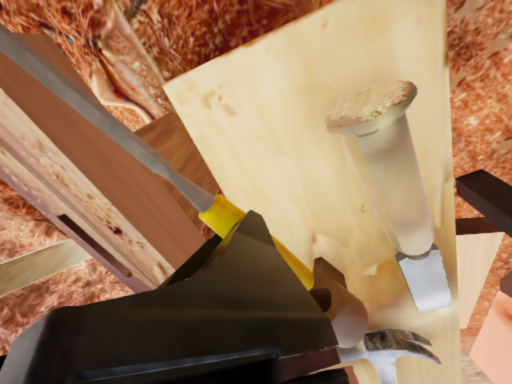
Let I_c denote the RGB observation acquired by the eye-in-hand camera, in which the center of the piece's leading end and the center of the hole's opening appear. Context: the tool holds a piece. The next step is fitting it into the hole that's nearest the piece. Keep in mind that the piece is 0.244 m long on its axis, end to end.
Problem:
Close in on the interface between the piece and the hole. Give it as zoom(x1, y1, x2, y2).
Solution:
zoom(260, 240, 360, 340)
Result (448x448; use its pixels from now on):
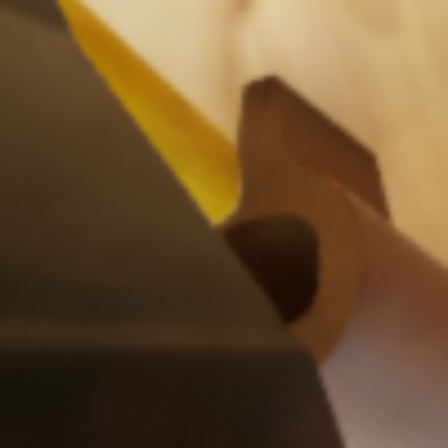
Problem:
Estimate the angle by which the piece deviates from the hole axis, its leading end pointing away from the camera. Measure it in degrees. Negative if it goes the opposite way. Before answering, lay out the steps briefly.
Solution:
If it were straight, the piece would be seen about 48° from end-on
It's seen about 40° from end-on
Its tail end leans 48 - 40 = 8° toward the camera, so its leading end points away from the camera
So: 8
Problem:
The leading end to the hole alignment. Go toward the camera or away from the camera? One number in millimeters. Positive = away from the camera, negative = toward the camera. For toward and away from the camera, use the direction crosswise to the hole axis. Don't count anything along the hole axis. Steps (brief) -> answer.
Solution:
Leading end at (201, 192), hole at (259, 272)
Gap along the axis ≈ 12.9 mm
Pushed straight in, it lands at (244, 223)
Its miss has a component of 36.8 px away from the camera
Scale that way ≈ 4.11 px/mm
Offset = 36.8 / 4.11 = 9.0 mm
So: -9.0
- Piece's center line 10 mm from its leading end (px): (172, 169)
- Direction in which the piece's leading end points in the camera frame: [0.64, 0.62, 0.45]
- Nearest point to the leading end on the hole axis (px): (214, 240)
